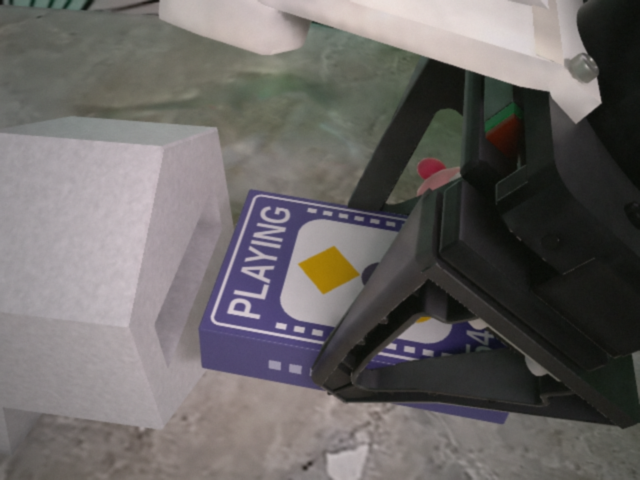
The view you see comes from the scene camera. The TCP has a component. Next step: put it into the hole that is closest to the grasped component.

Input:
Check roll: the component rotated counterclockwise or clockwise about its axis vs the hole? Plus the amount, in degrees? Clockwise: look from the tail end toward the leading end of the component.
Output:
0°

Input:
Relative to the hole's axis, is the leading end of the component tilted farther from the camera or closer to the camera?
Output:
closer

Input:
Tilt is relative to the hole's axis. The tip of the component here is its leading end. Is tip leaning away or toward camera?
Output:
toward

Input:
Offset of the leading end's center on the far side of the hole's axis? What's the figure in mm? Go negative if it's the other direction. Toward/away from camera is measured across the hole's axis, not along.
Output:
-4

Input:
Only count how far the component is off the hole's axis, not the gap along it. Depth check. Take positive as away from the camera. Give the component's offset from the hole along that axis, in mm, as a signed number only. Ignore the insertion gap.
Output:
-4

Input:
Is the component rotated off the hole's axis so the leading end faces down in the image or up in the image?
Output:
up

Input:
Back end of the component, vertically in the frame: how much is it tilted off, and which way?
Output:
4°, down
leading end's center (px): (226, 272)
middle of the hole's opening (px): (192, 270)
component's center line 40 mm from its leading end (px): (351, 295)
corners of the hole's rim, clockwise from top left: (214, 183), (222, 228), (167, 369), (154, 324)
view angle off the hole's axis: 72°
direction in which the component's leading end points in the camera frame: [-0.98, -0.17, 0.07]
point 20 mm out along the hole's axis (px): (252, 277)
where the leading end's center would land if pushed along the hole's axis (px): (188, 268)
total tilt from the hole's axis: 6°
